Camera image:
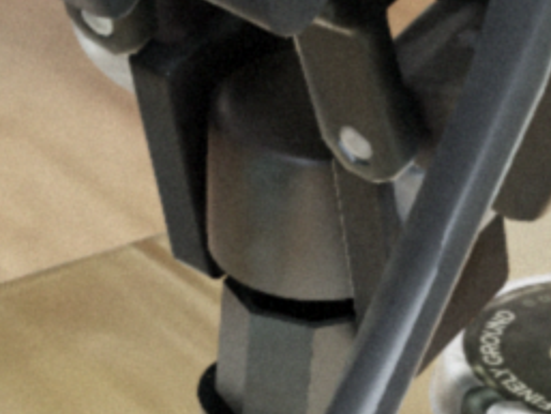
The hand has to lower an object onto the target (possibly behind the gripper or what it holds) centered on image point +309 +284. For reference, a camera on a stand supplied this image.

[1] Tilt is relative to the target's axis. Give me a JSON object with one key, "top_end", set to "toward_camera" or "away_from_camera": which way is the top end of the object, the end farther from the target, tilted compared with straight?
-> {"top_end": "toward_camera"}

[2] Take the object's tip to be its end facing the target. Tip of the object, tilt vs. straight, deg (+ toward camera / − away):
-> -4°

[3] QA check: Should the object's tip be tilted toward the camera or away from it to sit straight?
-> The tip should be tilted 4° toward the camera.
